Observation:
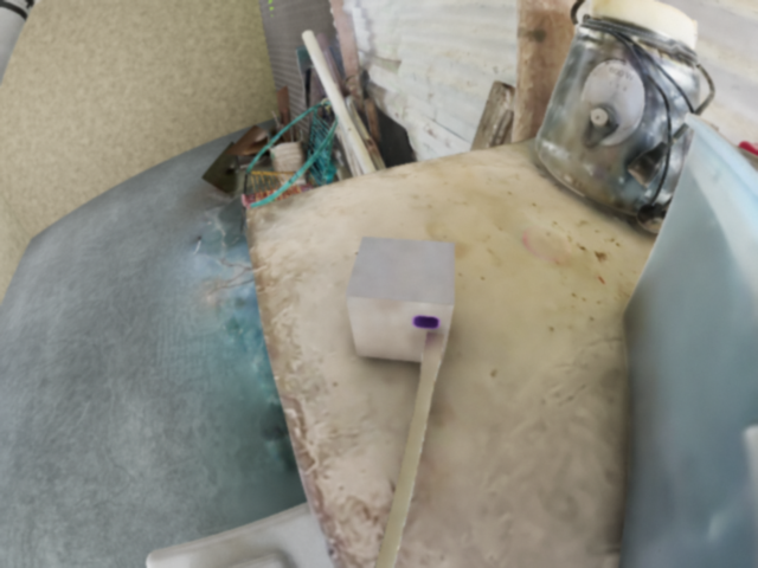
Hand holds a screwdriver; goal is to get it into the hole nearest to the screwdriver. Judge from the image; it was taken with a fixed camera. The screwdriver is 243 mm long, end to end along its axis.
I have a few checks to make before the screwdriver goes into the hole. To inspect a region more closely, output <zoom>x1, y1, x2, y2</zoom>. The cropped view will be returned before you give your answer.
<zoom>380, 300, 500, 420</zoom>
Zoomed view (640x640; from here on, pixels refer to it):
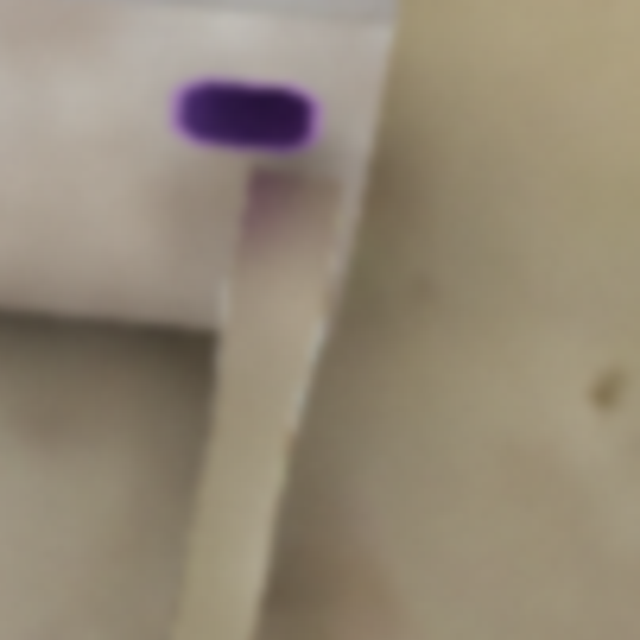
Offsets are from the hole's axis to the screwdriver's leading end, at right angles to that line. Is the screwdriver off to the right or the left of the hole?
It's off to the right.
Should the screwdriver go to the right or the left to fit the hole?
It should go to the left.
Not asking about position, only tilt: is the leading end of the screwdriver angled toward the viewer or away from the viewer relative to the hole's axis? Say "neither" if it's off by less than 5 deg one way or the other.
neither
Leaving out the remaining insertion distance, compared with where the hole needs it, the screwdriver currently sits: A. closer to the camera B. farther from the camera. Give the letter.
B
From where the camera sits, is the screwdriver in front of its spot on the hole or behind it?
behind
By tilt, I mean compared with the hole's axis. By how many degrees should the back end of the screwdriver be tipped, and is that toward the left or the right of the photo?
5°, toward the right.
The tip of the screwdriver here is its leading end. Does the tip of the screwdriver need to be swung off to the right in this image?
No.
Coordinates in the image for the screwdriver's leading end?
(297, 176)
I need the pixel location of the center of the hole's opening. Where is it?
(246, 116)
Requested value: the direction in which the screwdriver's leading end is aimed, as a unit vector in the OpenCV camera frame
[0.24, -0.69, 0.68]
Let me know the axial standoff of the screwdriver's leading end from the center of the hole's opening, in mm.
1.6 mm
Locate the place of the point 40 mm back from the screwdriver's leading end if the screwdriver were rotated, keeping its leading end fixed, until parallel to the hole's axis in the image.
(259, 632)
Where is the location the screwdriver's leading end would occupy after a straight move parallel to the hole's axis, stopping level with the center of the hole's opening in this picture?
(298, 160)
